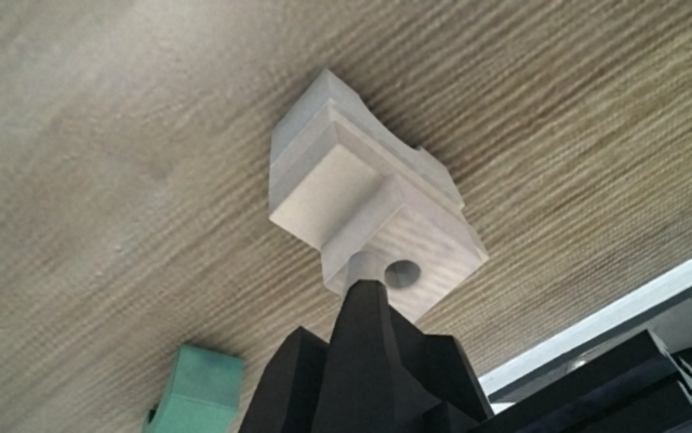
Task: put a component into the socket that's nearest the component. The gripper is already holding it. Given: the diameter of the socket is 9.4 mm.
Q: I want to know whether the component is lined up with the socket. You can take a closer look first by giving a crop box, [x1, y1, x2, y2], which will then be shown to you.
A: [280, 160, 480, 360]
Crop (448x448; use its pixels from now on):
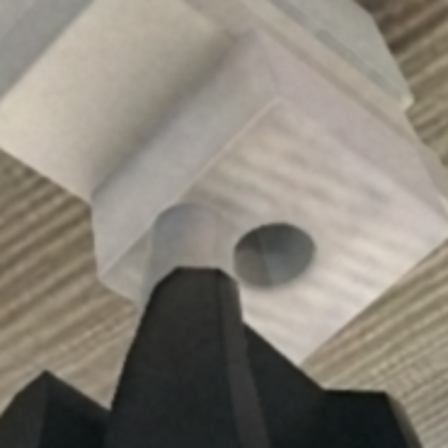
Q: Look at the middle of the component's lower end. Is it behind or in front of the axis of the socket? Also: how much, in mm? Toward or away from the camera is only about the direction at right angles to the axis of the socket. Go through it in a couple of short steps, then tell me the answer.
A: Leading end at (191, 236), socket at (273, 259)
Gap along the axis ≈ 2.0 mm
Pushed straight in, it lands at (189, 224)
Its miss has a component of 53.4 px toward the viewer
Scale that way ≈ 6.91 px/mm
Offset = 53.4 / 6.91 = 7.7 mm
So: In front, 7.7 mm
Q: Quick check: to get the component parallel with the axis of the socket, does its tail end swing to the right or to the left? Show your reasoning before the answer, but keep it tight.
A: Leading end at (191, 236)
10 mm back along its center line: (185, 293)
If it were straight, that would be at (204, 297)
The difference has a component of 16.6 px to the left
At about 9.85 px/mm, that's 16.6 / 9.85 = 1.7 mm
Its tail end leans asin(1.7 / 10) = 10° that way, so its leading end points to the right
So: Right
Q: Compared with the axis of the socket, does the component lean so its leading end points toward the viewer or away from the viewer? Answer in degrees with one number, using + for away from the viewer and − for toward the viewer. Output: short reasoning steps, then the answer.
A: Leading end at (191, 236)
10 mm back along its center line: (185, 293)
If it were straight, that would be at (204, 297)
The difference has a component of 6.6 px toward the viewer
At about 7.39 px/mm, that's 6.6 / 7.39 = 0.9 mm
Its tail end leans asin(0.9 / 10) = 5° that way, so its leading end points away from the viewer
So: 5
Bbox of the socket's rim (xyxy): [231, 226, 315, 292]
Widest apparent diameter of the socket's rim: 86 px
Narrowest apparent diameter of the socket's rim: 64 px
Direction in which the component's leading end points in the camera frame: [0.09, -0.51, 0.86]
